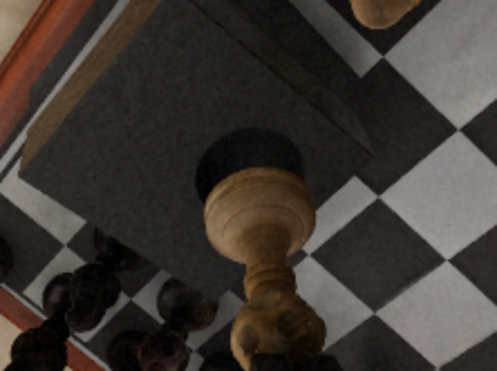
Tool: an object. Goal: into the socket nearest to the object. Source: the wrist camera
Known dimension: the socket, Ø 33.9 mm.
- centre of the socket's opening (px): (250, 177)
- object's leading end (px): (258, 207)
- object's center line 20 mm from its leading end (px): (266, 262)
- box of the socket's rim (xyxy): [195, 127, 305, 223]
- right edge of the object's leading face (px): (312, 196)
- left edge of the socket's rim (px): (196, 190)
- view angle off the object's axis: 43 deg
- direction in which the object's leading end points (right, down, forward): [-0.04, -0.75, 0.66]
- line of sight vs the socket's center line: 32 deg
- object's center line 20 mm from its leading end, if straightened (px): (268, 252)
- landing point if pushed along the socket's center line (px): (243, 139)

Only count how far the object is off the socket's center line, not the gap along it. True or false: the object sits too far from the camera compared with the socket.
False

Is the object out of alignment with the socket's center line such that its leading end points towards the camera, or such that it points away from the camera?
towards

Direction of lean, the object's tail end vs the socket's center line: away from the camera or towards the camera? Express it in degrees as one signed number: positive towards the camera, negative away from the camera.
-9

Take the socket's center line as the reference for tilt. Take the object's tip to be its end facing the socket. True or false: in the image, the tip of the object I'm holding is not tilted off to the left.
True
